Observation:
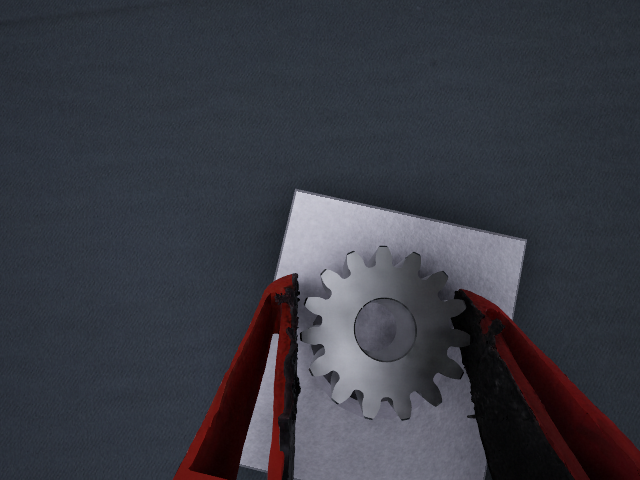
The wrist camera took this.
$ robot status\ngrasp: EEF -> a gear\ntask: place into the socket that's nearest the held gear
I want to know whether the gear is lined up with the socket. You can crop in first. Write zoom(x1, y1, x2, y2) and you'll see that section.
zoom(180, 110, 550, 480)
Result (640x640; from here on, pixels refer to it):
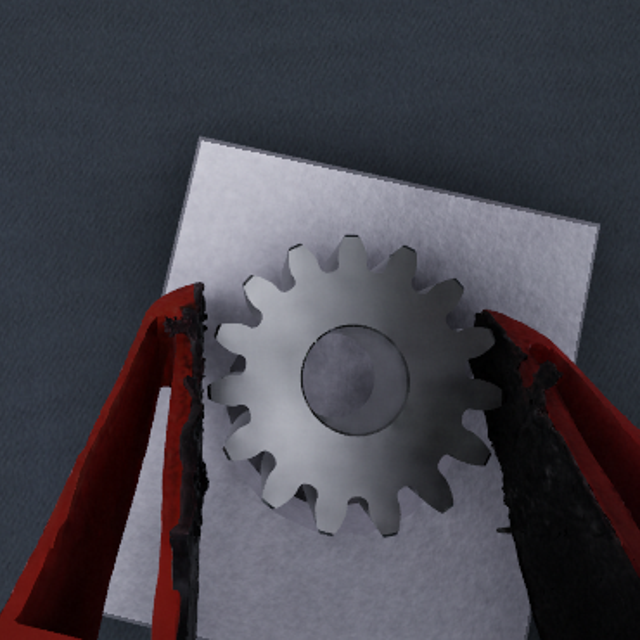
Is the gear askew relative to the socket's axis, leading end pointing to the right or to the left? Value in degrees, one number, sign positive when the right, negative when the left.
0
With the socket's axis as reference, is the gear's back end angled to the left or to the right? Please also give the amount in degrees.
0°
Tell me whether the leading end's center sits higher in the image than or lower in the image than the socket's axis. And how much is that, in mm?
higher, 7.6 mm
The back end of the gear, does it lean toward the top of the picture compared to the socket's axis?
yes
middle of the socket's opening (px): (341, 411)
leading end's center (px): (333, 374)
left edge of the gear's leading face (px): (217, 374)
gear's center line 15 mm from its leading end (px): (344, 377)
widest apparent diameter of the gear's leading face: 239 px
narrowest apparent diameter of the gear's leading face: 228 px
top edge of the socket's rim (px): (339, 291)
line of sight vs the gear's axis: 7°
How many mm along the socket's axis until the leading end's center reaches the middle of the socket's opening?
Unclear from nearly end-on: roughly 0 to 13 mm. A look from the side would settle it.
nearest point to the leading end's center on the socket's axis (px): (345, 417)
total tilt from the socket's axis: 7°
